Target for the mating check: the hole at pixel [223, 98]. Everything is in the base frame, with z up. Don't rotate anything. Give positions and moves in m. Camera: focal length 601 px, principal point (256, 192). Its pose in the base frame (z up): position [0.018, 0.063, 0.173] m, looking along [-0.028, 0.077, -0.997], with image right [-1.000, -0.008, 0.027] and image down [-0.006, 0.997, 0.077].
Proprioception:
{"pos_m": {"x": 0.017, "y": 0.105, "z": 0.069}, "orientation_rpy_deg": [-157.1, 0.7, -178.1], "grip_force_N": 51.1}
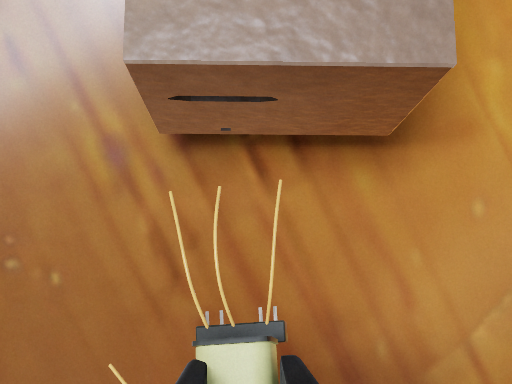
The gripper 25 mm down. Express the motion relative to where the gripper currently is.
{"x": 0.000, "y": 0.000, "z": -0.025}
